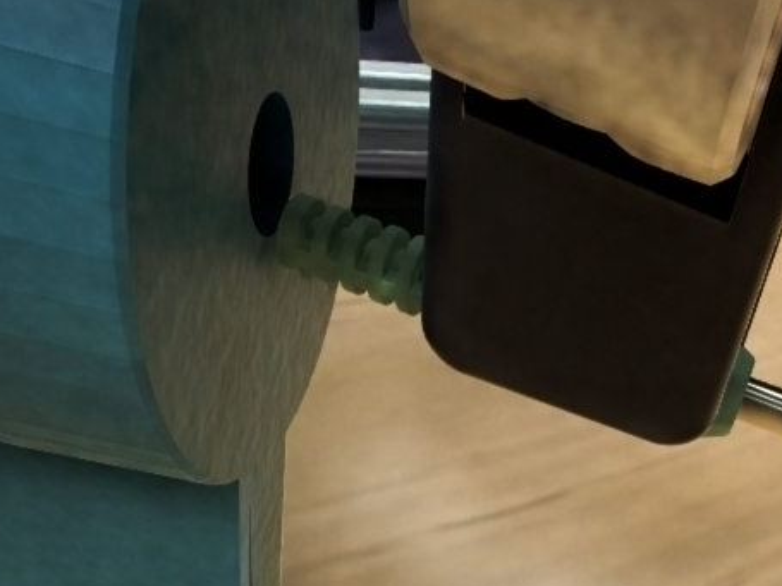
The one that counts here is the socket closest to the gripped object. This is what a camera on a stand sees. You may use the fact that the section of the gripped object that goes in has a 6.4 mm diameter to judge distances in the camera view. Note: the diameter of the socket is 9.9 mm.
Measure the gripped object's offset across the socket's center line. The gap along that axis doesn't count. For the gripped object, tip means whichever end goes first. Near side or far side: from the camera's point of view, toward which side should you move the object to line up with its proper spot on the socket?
Near side
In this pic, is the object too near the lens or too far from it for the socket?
Too far
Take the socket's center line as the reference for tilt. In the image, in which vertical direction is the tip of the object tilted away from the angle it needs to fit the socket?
Up
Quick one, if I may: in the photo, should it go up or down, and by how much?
Up, 4.0 mm
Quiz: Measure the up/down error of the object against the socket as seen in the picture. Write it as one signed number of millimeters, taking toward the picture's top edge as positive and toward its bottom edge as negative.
-4.0 mm
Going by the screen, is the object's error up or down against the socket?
The error is down on the screen.
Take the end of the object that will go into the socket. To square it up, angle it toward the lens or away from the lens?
Toward the lens
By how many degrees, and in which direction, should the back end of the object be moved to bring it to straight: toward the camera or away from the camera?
6.3°, away from the camera
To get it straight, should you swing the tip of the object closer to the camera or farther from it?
closer
